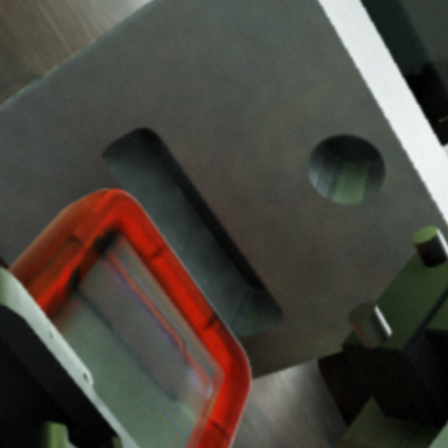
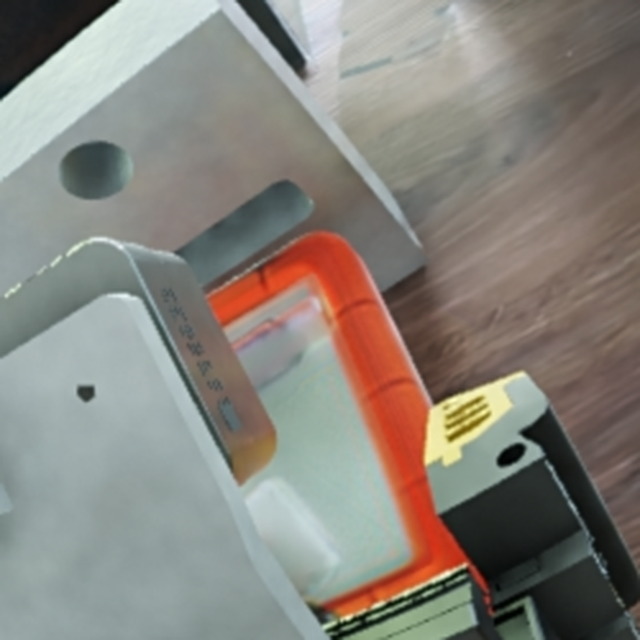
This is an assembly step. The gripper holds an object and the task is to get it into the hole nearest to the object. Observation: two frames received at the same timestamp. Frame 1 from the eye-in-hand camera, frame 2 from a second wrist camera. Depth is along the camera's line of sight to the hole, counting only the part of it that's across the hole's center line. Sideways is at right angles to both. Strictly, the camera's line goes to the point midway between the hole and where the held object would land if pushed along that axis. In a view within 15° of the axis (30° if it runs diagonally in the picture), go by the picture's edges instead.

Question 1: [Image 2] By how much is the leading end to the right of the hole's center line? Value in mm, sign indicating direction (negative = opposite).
8.1

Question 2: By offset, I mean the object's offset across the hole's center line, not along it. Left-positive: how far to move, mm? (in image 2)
8.1 mm

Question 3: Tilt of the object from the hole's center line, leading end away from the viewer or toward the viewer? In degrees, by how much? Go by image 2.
0.2° toward

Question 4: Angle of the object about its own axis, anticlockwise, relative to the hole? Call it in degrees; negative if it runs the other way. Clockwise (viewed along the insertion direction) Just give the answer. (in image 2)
-1.1

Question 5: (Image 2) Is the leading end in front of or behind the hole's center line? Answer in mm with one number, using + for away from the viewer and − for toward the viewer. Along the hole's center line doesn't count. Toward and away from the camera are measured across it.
5.6

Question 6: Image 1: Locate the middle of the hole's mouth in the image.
(195, 239)

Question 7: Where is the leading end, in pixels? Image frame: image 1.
(171, 284)

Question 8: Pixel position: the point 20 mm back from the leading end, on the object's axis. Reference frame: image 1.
(148, 323)

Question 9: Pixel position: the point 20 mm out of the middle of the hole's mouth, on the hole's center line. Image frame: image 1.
(176, 273)

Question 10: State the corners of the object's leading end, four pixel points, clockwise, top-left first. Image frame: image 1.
(87, 211), (132, 188), (250, 353), (204, 368)

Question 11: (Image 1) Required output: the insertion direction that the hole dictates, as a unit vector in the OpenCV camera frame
[0.26, -0.51, 0.82]

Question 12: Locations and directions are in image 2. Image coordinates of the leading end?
(241, 292)

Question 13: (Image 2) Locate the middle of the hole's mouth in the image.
(205, 258)

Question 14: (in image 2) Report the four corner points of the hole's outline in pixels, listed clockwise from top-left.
(95, 305), (286, 174), (319, 209), (136, 330)

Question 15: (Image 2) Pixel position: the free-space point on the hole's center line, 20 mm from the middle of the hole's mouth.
(218, 302)

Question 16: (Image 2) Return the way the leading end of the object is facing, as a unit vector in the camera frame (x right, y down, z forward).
[-0.22, -0.63, 0.75]

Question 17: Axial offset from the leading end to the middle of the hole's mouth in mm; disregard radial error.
14.2 mm

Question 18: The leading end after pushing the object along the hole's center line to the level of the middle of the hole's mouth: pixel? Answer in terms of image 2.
(231, 262)

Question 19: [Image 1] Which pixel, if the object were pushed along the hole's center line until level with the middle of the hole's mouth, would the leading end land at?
(185, 260)
